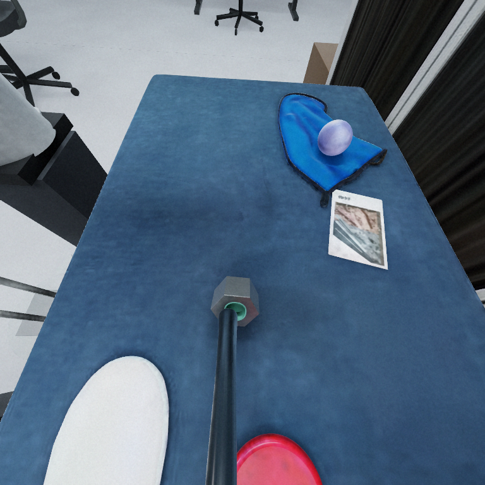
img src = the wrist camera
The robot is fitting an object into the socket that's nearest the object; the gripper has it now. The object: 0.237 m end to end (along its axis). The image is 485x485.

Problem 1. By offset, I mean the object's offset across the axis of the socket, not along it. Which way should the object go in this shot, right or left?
It should go right.

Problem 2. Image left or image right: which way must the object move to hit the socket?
Image right

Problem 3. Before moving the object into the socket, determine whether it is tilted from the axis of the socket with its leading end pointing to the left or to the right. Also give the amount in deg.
Left, 3.0°

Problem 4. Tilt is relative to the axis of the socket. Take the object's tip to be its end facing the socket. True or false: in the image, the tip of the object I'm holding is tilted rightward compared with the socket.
False
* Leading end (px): (228, 314)
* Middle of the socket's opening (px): (235, 311)
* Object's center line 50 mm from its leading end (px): (226, 362)
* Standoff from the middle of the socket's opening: 3 mm
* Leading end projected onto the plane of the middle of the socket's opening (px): (228, 312)
